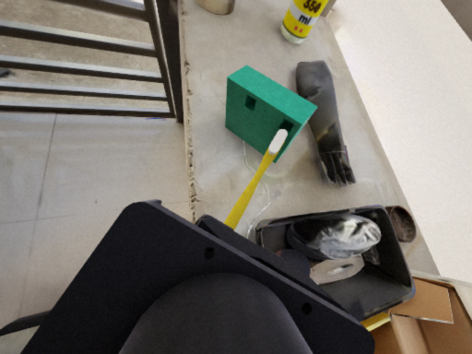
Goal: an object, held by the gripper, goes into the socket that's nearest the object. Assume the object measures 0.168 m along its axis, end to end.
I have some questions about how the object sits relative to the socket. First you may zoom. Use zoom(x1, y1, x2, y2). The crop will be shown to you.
zoom(230, 90, 330, 190)
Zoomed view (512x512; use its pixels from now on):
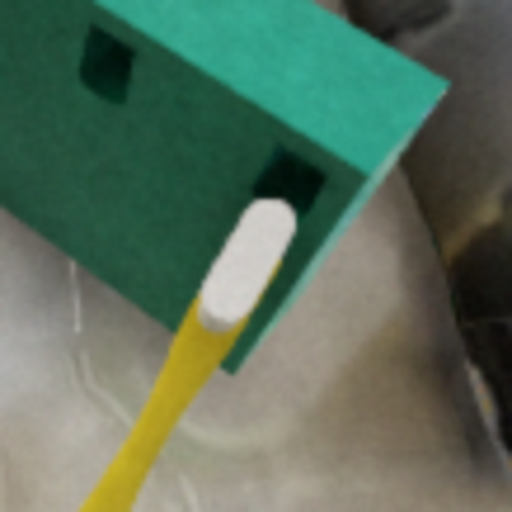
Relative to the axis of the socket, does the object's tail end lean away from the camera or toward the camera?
Away
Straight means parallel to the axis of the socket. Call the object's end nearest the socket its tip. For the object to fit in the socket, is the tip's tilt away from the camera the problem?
No
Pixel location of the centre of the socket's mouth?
(286, 187)
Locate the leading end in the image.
(274, 216)
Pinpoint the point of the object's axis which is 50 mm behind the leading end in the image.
(162, 409)
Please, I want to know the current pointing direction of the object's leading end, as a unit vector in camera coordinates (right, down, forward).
[0.52, -0.84, 0.19]
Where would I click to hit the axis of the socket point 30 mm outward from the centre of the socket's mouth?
(212, 266)
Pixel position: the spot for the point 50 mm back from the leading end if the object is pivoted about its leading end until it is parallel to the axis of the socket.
(139, 362)
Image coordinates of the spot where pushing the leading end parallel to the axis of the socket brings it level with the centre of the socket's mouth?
(291, 198)
